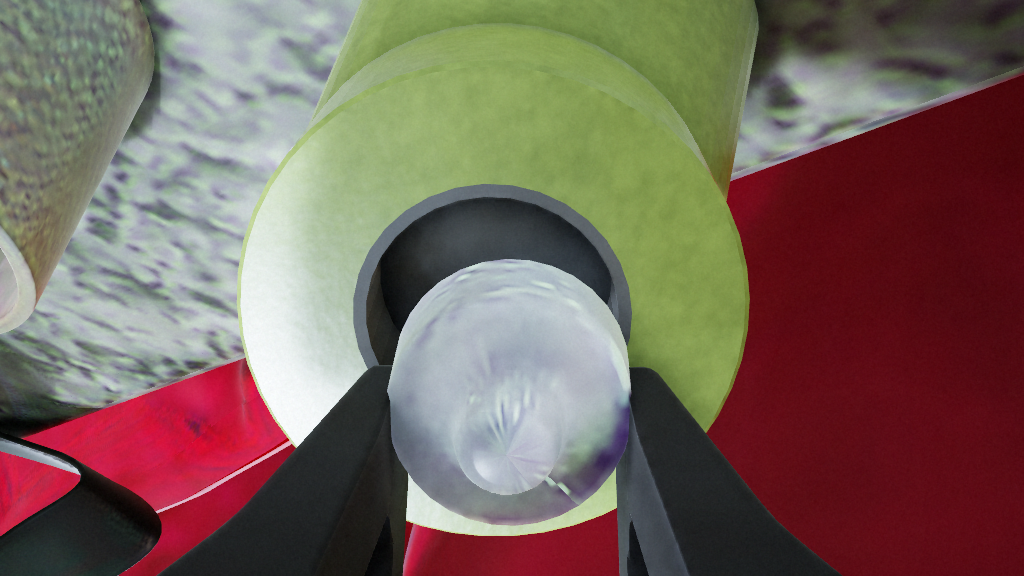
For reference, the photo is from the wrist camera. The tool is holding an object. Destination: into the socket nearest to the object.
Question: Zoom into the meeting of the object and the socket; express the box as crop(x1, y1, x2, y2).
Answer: crop(250, 86, 740, 576)
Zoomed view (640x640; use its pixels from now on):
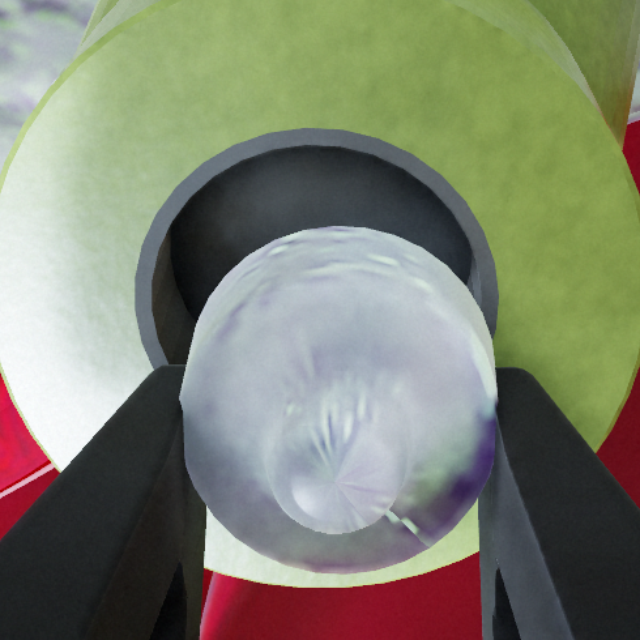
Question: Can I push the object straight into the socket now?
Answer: Not yet. Tilt the object's back end 4.7 degrees away from the camera, pivoting on its leading end. Shift the object 2.4 mm left. Then slide it straight in.
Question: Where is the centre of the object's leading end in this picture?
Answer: (342, 367)
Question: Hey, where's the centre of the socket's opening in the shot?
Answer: (316, 303)
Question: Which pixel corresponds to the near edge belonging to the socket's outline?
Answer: (326, 145)
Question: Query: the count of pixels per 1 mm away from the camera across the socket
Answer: 11.2
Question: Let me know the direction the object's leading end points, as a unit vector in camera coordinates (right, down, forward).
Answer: [0.02, -0.28, 0.96]
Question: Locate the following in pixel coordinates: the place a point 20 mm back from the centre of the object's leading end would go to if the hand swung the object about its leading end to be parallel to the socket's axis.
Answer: (335, 499)
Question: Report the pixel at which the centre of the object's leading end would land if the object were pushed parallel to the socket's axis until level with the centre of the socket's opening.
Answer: (345, 305)
